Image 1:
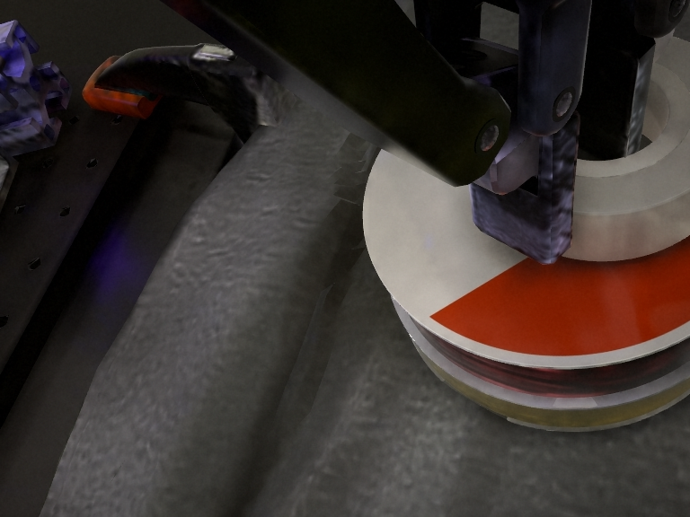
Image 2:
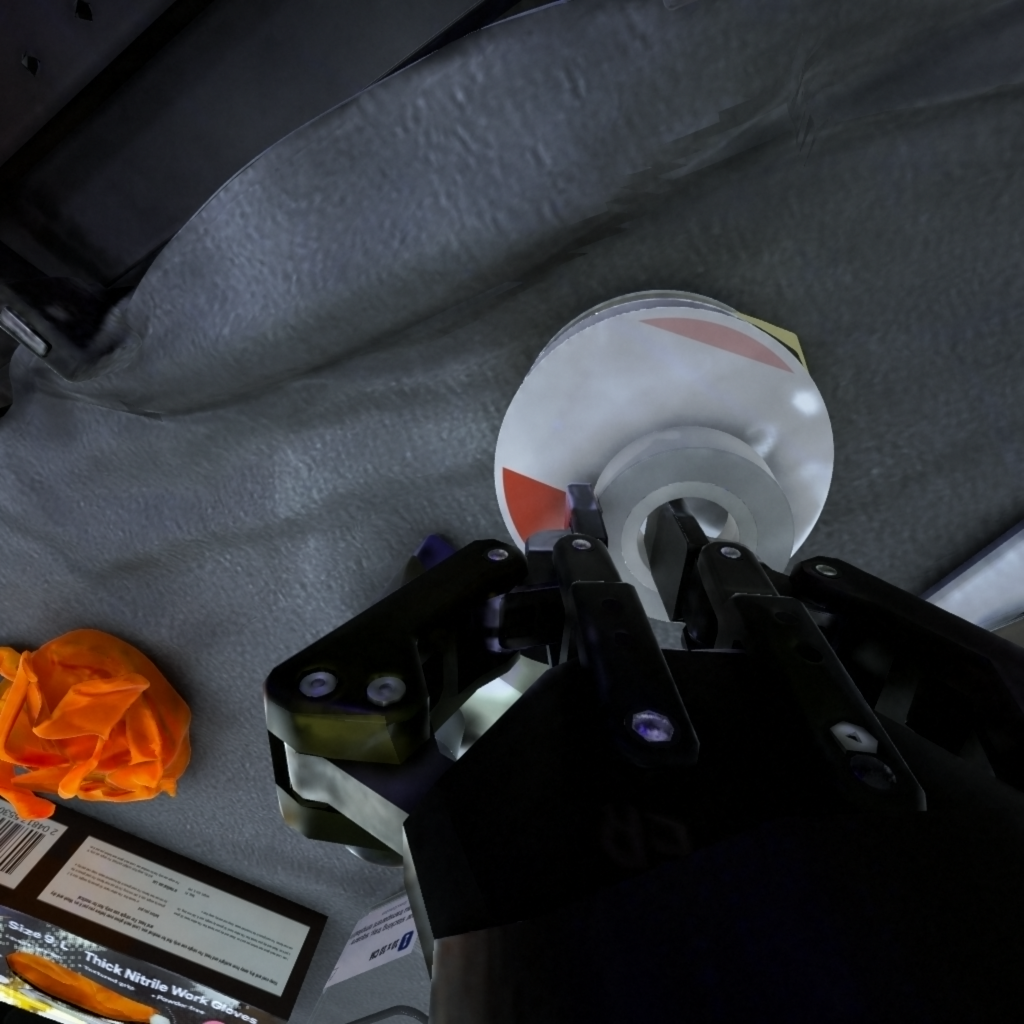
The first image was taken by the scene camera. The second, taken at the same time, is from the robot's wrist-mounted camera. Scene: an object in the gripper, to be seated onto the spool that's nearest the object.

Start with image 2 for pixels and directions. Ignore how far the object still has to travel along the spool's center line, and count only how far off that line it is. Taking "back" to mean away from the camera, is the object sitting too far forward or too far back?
too far back
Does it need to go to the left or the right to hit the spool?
left
